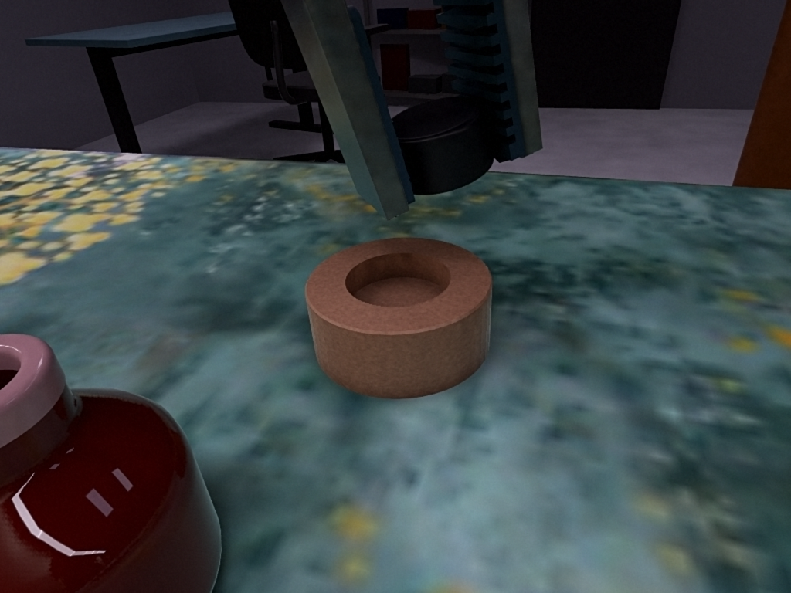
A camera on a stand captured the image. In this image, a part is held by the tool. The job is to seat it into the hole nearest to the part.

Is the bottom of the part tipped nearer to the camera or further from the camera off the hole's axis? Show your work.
If it were straight, the part would be seen about 71° from end-on
It's seen about 65° from end-on
Its top leans 71 - 65 = 6° nearer to the camera, so its bottom points further from the camera
=> Further

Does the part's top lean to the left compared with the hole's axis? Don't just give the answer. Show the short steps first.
Bottom at (443, 169)
10 mm back along its center line: (434, 132)
If it were straight, that would be at (442, 129)
The difference has a component of 8.5 px to the left
At about 4.1 px/mm, that's 8.5 / 4.1 = 2.1 mm
Its top leans asin(2.1 / 10) = 12° that way, so its bottom points to the right
=> Yes

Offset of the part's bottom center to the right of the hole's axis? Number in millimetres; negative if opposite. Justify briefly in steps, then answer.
Bottom at (443, 169), hole at (397, 277)
Gap along the axis ≈ 27.7 mm
Pushed straight in, it lands at (444, 263)
Its miss has a component of 46.7 px to the right
Scale that way ≈ 3.59 px/mm
Offset = 46.7 / 3.59 = 13.0 mm
=> 13.0

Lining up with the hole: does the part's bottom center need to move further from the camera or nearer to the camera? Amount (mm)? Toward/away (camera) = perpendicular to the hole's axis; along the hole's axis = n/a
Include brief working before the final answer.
Bottom at (443, 169), hole at (397, 277)
Gap along the axis ≈ 27.7 mm
Pushed straight in, it lands at (444, 263)
Its miss has a component of 11.9 px further from the camera
Scale that way ≈ 1.77 px/mm
Offset = 11.9 / 1.77 = 6.7 mm
=> 6.7 mm nearer

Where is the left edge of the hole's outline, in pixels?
(345, 279)

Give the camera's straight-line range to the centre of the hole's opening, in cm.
14.4 cm

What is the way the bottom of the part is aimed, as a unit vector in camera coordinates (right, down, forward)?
[0.27, 0.75, 0.60]
